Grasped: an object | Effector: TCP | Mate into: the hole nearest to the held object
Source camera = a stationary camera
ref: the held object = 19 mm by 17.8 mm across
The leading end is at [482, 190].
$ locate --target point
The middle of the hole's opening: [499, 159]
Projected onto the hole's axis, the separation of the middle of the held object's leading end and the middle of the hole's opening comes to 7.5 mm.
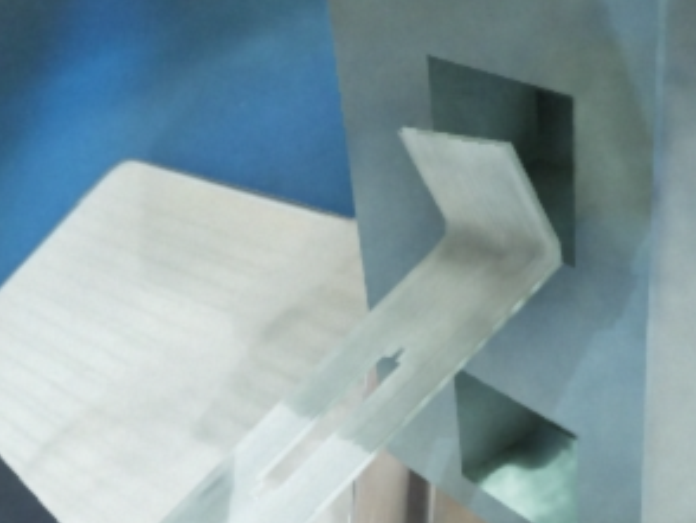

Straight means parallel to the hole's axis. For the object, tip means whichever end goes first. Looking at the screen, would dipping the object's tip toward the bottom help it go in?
Yes
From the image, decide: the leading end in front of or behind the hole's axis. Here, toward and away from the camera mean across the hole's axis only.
In front
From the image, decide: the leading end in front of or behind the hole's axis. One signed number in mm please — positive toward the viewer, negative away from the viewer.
4
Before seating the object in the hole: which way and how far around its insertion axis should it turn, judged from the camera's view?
clockwise 9.4°
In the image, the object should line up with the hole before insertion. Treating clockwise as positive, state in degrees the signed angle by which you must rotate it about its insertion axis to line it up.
+9.4°
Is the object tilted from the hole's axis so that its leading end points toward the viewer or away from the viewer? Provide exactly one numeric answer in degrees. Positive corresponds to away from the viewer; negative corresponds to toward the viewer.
-8.4
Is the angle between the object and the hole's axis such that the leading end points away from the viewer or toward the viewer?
Toward
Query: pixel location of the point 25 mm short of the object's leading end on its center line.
[341, 330]
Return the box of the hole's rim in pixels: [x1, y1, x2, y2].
[426, 54, 575, 268]
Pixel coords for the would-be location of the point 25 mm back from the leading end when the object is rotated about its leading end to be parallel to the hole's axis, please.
[319, 278]
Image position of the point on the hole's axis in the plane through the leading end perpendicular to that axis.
[454, 182]
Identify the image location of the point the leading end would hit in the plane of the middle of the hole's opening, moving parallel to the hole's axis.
[527, 166]
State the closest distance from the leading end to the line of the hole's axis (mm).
5 mm
